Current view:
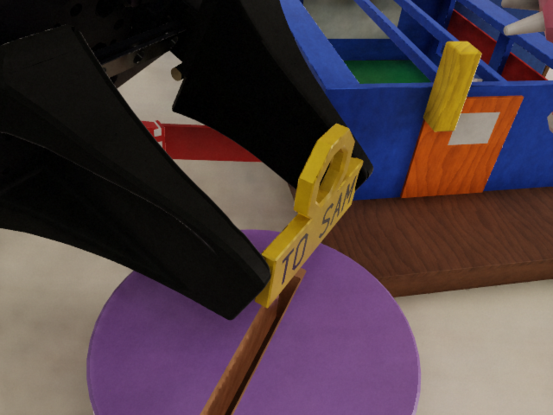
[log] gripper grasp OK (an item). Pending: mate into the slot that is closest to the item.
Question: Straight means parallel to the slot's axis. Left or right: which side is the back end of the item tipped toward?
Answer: Right
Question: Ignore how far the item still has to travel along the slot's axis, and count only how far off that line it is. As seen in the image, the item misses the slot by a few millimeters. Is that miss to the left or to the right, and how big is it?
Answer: To the right, 10 mm
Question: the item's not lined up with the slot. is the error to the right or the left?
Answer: to the right
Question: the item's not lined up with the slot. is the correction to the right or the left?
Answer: to the left
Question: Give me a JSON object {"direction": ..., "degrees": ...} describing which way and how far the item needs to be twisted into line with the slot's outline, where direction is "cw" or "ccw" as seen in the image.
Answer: {"direction": "ccw", "degrees": 8}
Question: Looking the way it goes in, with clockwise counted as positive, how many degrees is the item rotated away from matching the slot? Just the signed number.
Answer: +8
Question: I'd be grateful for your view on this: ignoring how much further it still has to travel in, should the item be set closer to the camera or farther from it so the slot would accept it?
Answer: closer
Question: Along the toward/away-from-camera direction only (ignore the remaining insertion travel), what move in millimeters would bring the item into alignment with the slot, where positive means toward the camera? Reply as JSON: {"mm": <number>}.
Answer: {"mm": 17}
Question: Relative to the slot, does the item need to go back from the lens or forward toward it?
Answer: Forward toward the lens, 17 mm.
